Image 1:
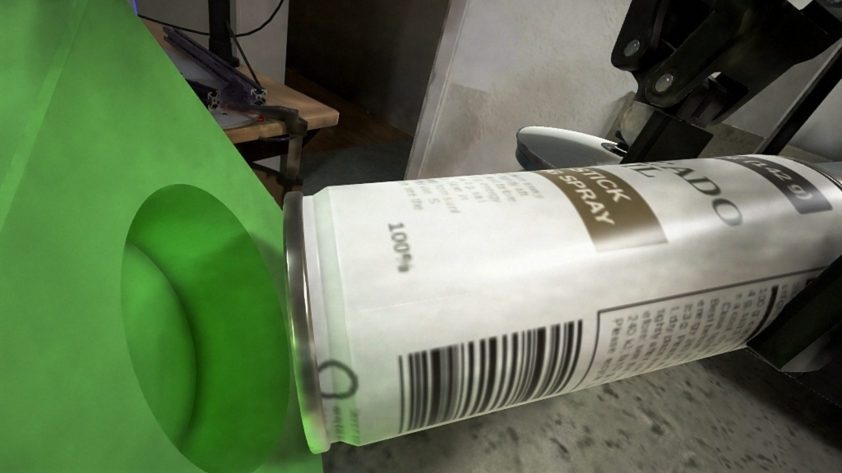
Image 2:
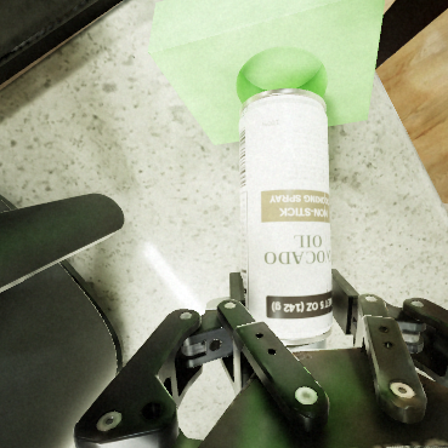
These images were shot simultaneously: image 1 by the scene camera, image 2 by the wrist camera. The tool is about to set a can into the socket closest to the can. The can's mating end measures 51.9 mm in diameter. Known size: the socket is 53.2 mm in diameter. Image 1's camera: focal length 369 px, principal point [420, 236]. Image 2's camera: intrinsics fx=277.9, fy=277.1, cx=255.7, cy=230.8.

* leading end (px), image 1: [301, 315]
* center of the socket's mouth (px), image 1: [232, 318]
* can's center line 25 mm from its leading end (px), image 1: [418, 297]
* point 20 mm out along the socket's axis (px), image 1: [334, 287]
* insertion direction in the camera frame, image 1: [-0.96, 0.29, -0.06]
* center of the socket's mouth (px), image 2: [281, 88]
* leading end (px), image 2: [282, 111]
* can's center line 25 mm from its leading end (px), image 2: [282, 152]
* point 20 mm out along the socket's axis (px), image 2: [281, 116]
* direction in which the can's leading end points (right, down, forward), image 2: [-0.02, -1.00, 0.04]
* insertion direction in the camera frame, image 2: [0.01, -0.95, 0.30]
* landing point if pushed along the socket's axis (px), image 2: [281, 96]
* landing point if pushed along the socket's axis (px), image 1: [248, 331]
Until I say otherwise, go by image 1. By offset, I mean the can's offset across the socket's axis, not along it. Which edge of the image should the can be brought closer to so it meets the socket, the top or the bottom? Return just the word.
top
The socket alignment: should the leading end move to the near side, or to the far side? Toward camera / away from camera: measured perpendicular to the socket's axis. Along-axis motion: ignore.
near side
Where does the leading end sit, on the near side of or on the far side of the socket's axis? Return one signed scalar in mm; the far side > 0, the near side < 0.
5.3
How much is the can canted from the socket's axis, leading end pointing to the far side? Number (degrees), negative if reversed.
-12.3
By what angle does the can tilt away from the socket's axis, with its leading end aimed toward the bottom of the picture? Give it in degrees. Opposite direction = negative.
-8.7
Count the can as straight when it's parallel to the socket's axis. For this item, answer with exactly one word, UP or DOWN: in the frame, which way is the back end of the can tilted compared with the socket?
DOWN
